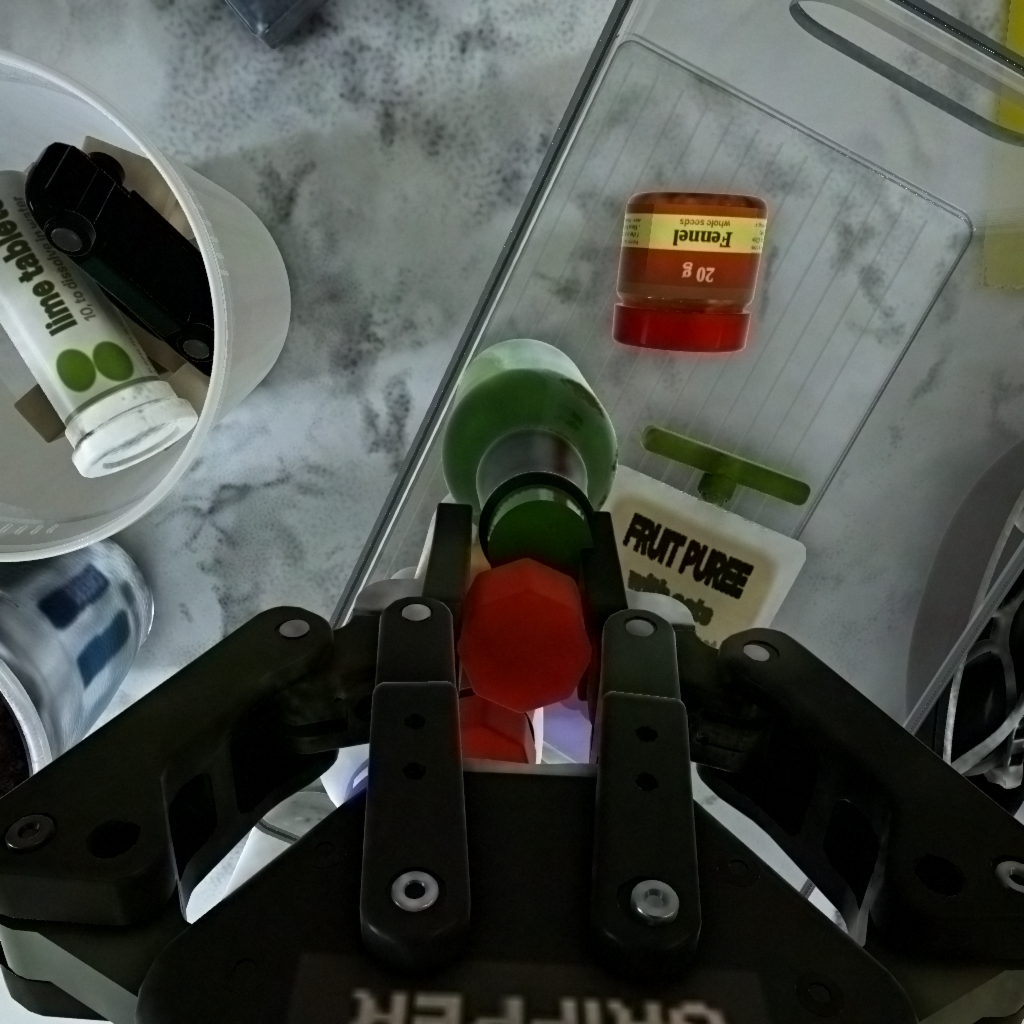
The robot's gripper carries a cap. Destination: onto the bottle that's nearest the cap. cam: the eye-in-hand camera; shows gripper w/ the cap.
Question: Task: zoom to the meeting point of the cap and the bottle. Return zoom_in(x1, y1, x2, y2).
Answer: zoom_in(350, 400, 740, 790)
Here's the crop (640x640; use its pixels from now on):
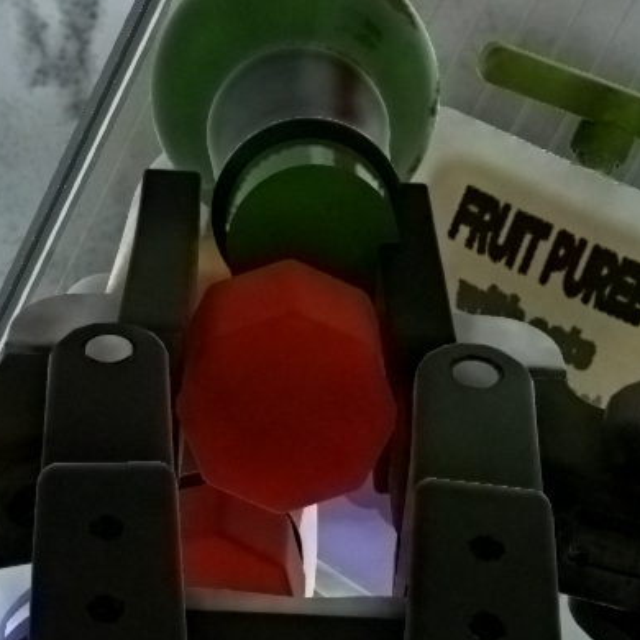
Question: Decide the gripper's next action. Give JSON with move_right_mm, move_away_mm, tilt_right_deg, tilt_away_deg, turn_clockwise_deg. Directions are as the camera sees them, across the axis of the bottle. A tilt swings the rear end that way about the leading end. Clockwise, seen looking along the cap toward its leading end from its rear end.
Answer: {"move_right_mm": 4.3, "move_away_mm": -11.4, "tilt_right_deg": 0, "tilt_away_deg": -3, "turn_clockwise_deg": 0}
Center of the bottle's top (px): (313, 248)
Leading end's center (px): (283, 360)
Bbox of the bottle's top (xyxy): [226, 163, 399, 329]
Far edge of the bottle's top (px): (319, 330)
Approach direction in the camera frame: [-0.01, -0.26, 0.97]
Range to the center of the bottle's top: 18.1 cm
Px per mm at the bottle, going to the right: 8.7
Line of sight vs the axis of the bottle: 17°
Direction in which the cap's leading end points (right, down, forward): [-0.01, -0.30, 0.95]
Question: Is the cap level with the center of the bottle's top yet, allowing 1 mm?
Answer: No
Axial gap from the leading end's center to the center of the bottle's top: 5.3 mm
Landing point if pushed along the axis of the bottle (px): (282, 343)
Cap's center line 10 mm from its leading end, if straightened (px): (285, 394)
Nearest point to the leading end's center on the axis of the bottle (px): (314, 262)
